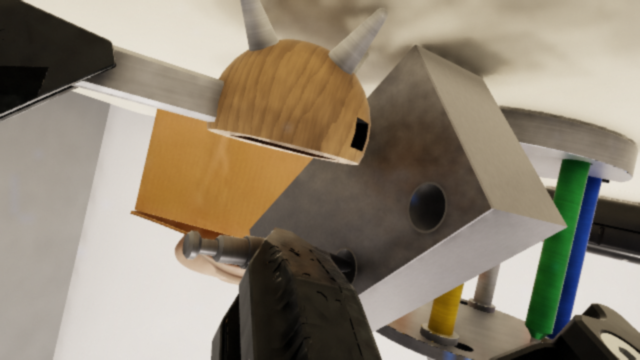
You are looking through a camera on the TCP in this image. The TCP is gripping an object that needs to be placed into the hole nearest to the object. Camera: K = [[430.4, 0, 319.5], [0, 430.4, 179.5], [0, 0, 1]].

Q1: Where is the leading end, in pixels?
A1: (349,265)
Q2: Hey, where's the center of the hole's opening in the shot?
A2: (343,268)
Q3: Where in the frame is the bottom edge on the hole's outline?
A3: (341,288)
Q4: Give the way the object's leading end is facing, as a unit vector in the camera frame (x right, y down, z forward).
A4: [0.84, 0.21, 0.50]
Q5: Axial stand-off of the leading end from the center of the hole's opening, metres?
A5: 0.000 m
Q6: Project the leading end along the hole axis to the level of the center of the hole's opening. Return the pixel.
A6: (349,265)
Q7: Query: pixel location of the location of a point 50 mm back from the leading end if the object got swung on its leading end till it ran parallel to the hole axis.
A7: (210,251)
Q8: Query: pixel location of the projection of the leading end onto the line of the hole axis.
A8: (343,268)
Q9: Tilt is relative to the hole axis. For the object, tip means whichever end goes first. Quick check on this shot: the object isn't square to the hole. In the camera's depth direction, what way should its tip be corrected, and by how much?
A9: Away from the camera, 2°
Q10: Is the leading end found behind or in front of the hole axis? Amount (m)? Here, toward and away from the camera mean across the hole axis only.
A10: In front, 0.003 m
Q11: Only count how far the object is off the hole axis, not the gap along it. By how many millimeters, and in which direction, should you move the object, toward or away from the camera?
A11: 3 mm away from the camera
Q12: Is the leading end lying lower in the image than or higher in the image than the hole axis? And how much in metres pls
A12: Higher, 0.001 m
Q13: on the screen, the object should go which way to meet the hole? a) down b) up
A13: a
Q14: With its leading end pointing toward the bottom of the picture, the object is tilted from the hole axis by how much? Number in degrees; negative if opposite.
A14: 1
